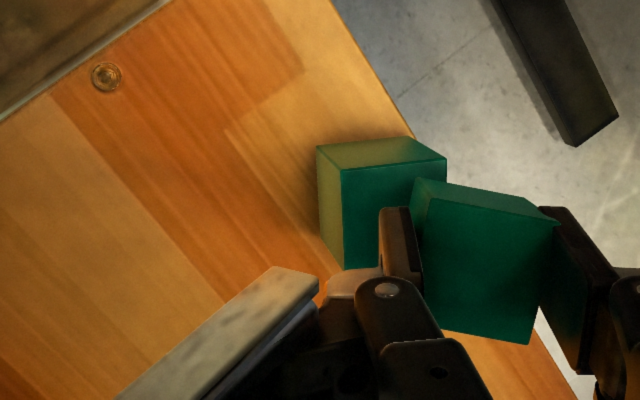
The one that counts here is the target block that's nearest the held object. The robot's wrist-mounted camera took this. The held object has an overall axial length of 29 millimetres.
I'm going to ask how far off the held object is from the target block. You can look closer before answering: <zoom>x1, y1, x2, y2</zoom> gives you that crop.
<zoom>280, 50, 620, 390</zoom>
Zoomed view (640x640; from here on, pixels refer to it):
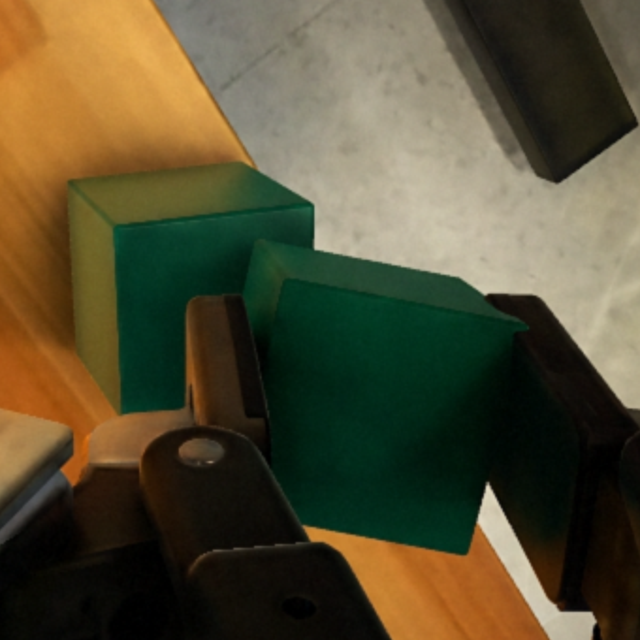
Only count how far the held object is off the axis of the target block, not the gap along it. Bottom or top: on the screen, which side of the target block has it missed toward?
bottom
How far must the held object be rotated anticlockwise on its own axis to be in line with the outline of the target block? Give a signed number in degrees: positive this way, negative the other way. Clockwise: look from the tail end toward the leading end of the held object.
15
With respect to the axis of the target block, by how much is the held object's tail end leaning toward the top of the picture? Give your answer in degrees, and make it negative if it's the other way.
7
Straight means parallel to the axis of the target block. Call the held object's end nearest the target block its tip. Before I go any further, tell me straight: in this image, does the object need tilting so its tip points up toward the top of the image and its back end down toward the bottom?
Yes
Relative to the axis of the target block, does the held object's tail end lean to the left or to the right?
Left
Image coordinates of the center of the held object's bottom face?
[334, 358]
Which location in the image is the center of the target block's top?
[218, 315]
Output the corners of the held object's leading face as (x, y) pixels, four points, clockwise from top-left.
[254, 237], [462, 277], [411, 476], [210, 437]
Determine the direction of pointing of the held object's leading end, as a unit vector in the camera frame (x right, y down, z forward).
[0.02, -0.19, 0.98]
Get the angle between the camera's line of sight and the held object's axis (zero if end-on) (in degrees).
18°
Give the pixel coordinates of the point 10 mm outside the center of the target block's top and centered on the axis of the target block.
[243, 339]
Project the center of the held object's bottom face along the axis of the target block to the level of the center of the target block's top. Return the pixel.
[312, 340]
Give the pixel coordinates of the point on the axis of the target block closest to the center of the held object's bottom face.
[237, 333]
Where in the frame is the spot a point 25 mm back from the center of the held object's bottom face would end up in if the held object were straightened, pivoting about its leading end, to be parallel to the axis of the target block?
[421, 431]
